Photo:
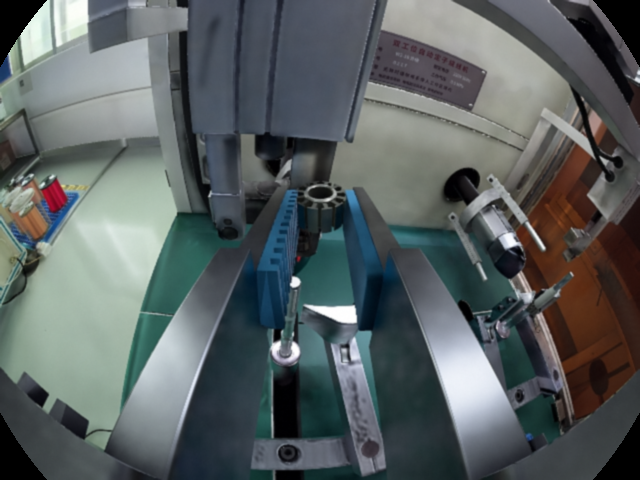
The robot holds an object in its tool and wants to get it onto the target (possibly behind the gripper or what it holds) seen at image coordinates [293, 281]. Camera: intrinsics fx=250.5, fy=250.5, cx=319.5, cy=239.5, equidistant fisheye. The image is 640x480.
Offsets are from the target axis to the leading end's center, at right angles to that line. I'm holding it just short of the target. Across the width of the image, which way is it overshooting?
To the right.

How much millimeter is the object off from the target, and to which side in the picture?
6.1 mm to the right

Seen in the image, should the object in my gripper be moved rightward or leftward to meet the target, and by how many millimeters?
Leftward, 6.1 mm

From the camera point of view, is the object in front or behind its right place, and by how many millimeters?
Behind, 1.5 mm

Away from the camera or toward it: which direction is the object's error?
Away from the camera.

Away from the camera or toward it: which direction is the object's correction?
Toward the camera.

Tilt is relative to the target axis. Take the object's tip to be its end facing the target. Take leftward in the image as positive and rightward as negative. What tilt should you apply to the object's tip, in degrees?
9°

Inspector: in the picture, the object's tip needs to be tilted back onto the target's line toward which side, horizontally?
Left
